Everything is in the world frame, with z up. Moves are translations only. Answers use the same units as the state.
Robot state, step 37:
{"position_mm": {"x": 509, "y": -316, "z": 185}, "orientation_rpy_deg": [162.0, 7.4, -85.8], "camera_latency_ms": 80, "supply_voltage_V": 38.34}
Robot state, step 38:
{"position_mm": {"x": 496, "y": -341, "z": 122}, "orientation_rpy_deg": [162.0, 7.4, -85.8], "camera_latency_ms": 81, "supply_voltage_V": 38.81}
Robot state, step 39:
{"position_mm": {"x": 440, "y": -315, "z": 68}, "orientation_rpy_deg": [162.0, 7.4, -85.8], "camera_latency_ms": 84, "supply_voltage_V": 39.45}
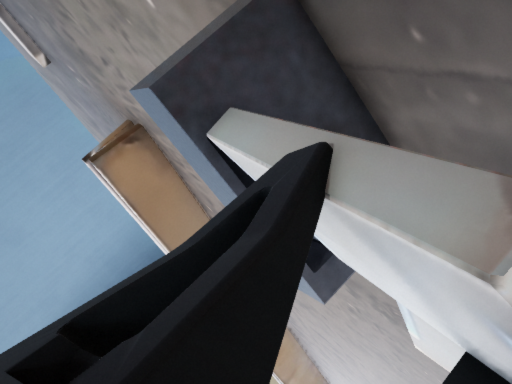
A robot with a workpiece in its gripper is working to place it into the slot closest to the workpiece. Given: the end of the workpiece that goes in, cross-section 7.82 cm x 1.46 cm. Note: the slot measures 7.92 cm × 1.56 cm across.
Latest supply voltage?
39.45 V
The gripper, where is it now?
{"x": 440, "y": -315, "z": 68}
